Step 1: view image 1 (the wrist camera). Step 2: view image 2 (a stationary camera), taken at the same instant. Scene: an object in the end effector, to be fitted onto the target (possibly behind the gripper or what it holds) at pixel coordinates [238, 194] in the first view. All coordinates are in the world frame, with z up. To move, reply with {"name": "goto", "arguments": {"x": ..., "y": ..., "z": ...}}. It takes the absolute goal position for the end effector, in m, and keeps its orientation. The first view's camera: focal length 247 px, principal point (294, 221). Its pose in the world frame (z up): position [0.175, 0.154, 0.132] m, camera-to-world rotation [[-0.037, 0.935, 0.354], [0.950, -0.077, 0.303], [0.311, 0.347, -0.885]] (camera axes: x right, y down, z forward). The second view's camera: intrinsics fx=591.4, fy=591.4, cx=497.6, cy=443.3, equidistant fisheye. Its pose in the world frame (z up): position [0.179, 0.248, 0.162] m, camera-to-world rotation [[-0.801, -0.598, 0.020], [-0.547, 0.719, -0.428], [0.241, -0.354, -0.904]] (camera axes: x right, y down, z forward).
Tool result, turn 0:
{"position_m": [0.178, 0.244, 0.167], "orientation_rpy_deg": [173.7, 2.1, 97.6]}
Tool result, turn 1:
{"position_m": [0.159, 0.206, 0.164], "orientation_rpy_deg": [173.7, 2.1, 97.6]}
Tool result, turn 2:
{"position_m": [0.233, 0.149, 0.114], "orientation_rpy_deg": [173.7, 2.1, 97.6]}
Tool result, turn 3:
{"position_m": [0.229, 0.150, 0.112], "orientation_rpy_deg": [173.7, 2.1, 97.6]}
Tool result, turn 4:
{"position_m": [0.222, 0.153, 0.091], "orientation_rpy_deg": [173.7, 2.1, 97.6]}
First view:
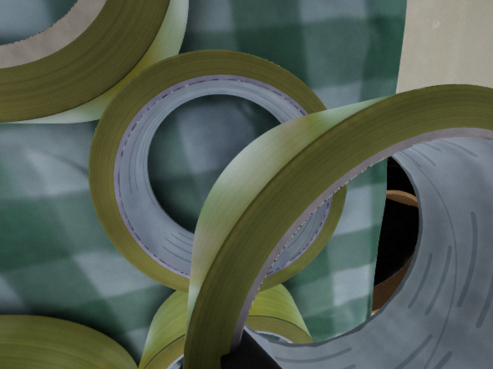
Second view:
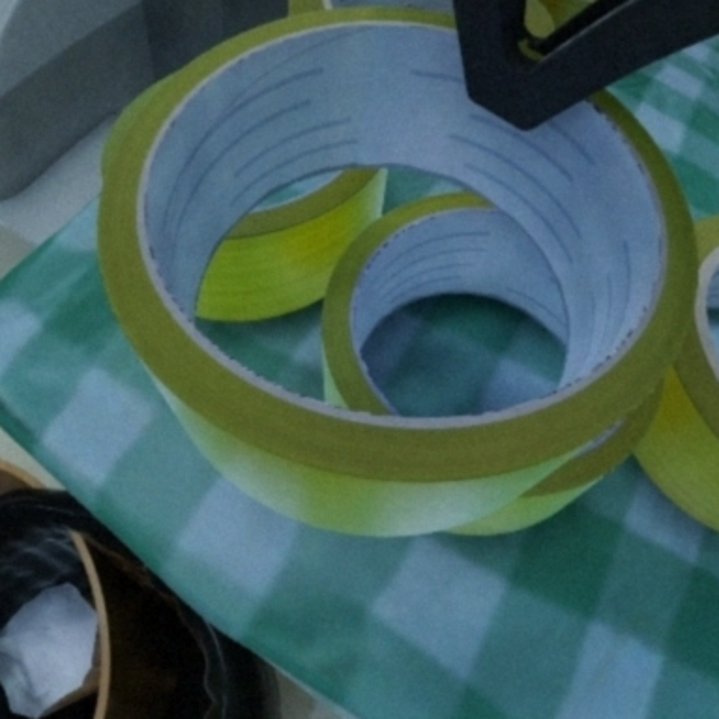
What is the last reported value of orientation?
[173.7, 2.1, 97.6]
